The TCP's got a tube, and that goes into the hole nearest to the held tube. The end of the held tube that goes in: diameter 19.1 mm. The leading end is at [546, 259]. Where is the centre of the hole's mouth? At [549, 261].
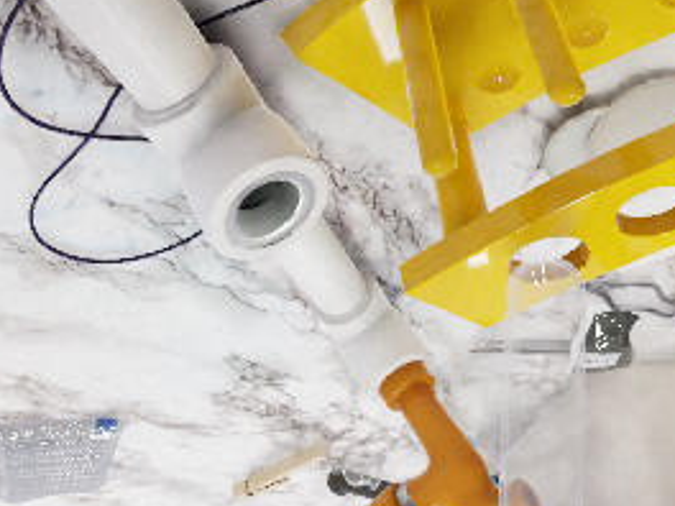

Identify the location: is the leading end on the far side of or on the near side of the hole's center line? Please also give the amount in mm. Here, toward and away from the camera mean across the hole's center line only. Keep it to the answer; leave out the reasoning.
Near side, 9 mm
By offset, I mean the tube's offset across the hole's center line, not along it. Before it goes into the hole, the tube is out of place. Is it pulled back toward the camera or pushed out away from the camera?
Pulled back
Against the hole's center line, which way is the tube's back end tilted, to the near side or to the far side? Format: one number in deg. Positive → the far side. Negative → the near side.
5
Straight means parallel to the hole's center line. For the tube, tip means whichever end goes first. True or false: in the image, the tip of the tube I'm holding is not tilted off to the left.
True
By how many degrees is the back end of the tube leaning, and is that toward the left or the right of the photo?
14°, toward the left.
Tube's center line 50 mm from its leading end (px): [542, 453]
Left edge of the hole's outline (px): [508, 271]
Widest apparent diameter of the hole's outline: 83 px
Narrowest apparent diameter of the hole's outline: 41 px
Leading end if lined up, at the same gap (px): [553, 275]
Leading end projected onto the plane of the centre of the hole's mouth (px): [542, 244]
